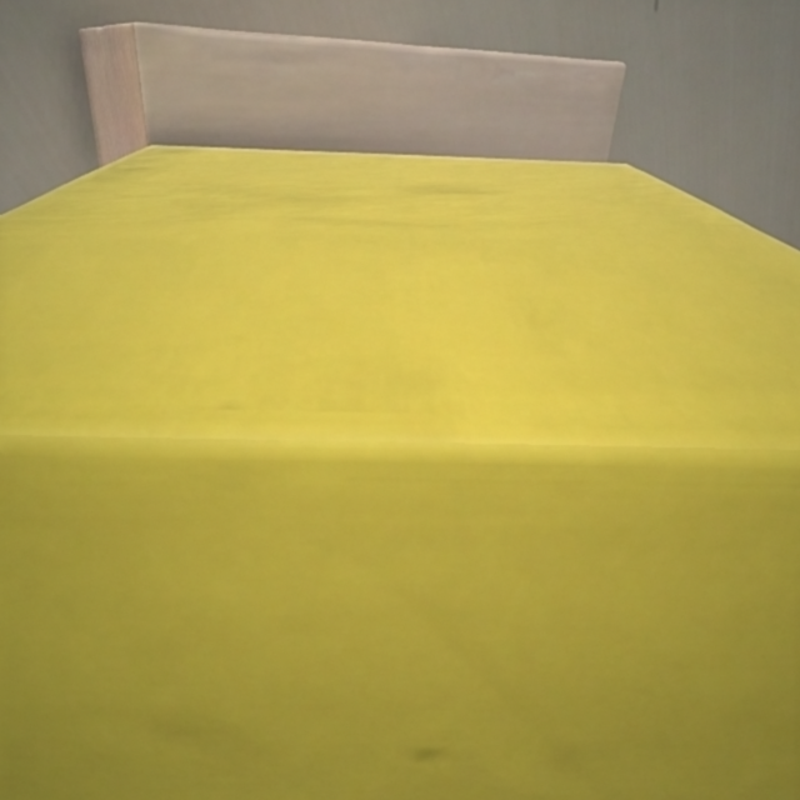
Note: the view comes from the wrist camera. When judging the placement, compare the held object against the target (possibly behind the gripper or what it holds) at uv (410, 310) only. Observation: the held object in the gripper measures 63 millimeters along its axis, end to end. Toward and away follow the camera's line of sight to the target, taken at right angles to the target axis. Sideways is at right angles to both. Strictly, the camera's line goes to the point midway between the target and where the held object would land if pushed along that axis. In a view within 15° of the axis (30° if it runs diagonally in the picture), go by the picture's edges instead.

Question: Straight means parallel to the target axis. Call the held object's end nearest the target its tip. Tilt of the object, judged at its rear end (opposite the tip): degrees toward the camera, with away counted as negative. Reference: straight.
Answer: 19.5°
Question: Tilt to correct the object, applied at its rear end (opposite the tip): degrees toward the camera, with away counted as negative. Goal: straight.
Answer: -19.5°
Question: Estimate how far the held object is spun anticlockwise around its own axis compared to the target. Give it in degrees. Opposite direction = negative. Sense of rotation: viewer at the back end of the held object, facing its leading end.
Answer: 1.5
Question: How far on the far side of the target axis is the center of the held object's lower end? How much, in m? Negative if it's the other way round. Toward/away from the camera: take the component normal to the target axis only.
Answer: -0.009
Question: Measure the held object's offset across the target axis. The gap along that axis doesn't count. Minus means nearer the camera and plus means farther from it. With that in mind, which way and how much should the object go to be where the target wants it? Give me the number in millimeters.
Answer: +9 mm
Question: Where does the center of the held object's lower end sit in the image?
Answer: (385, 371)
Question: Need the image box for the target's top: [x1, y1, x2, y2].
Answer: [129, 18, 632, 554]
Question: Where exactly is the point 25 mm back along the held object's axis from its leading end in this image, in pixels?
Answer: (387, 474)
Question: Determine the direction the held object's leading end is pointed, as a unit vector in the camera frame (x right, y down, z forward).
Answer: [-0.03, -0.49, 0.87]
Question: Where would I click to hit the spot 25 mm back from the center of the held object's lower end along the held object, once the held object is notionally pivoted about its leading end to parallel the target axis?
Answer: (483, 459)
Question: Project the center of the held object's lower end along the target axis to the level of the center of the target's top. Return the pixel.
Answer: (339, 329)
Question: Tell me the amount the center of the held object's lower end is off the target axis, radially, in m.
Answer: 0.013
